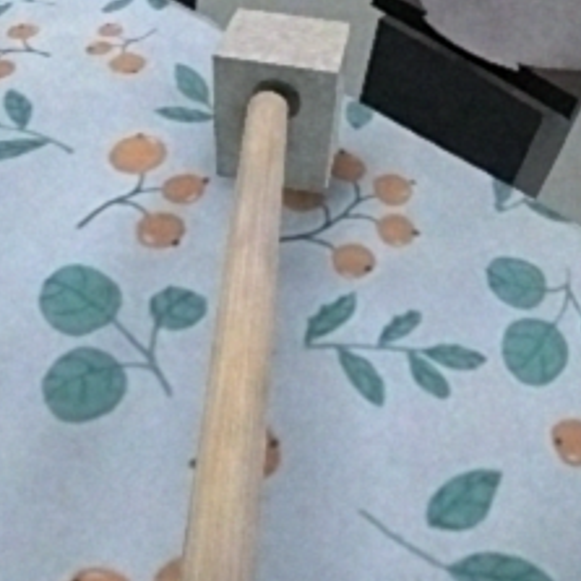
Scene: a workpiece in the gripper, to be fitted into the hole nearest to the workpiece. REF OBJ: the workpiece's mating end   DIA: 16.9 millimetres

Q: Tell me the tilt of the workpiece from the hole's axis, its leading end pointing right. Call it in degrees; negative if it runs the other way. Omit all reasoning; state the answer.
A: -8
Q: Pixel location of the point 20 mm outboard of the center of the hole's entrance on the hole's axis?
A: (265, 128)
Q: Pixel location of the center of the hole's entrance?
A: (275, 100)
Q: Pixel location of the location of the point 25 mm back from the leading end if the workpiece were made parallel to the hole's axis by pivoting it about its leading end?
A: (253, 144)
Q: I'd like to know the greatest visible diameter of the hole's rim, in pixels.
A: 51 px
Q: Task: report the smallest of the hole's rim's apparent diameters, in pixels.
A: 41 px
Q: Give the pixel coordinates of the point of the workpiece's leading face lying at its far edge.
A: (262, 123)
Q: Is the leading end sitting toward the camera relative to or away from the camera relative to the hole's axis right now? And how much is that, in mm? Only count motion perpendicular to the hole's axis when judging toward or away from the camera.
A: Away, 0.8 mm
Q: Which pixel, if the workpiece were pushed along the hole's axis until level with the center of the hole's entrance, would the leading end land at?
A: (270, 100)
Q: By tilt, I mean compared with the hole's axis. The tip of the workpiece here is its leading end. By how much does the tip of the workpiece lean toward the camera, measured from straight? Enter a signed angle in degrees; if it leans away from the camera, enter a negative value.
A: -6°
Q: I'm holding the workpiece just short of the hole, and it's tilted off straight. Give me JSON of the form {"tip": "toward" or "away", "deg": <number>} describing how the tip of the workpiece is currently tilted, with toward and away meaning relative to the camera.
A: {"tip": "away", "deg": 6}
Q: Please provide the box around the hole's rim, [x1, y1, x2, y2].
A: [251, 78, 301, 121]
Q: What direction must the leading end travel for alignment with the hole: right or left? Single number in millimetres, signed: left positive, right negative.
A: -2.0
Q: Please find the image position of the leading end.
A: (267, 107)
